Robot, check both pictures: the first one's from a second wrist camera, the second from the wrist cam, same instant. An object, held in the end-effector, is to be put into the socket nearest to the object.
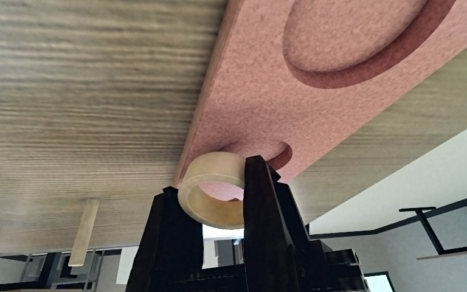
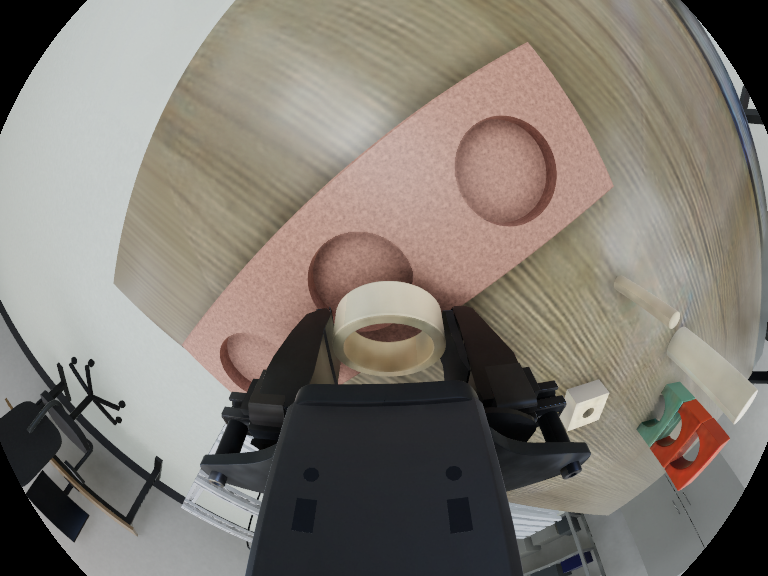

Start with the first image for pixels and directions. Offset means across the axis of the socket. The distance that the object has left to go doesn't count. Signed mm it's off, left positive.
14.6 mm
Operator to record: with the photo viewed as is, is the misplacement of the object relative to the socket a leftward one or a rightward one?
Leftward
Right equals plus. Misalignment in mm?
-14.6 mm
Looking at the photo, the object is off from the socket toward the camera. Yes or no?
Yes
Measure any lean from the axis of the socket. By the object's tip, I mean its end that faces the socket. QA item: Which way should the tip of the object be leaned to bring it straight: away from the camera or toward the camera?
The tip should be leaned 20° toward the camera.
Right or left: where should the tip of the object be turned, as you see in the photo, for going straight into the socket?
left
